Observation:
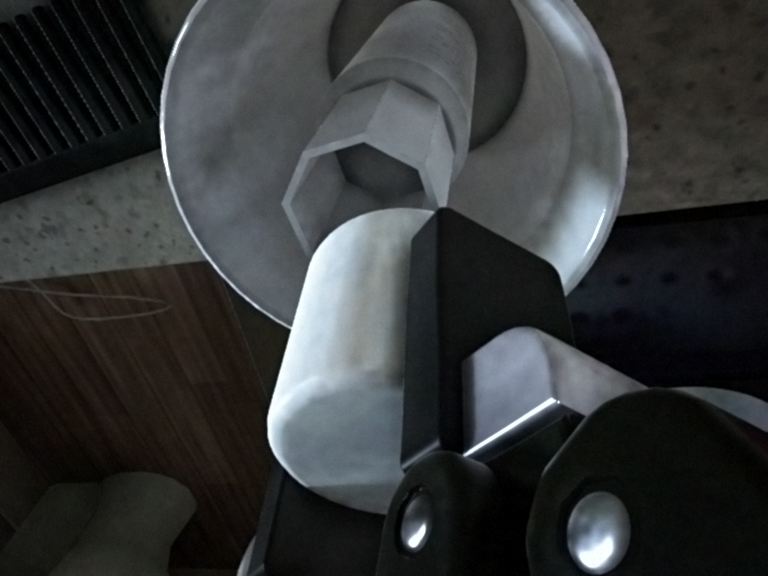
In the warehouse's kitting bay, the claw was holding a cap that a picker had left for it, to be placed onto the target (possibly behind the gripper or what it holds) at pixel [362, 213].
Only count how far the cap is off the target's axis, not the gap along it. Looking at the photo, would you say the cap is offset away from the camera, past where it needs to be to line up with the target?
Yes
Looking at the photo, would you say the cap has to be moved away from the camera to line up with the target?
No
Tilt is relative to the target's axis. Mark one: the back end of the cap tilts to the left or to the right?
right
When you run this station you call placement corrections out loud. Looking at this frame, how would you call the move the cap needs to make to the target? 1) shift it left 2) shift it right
1
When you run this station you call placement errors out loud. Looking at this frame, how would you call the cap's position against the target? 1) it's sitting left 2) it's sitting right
2
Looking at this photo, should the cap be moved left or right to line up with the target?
It should be moved left.
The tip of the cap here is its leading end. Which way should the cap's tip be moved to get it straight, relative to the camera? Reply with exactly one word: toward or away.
away
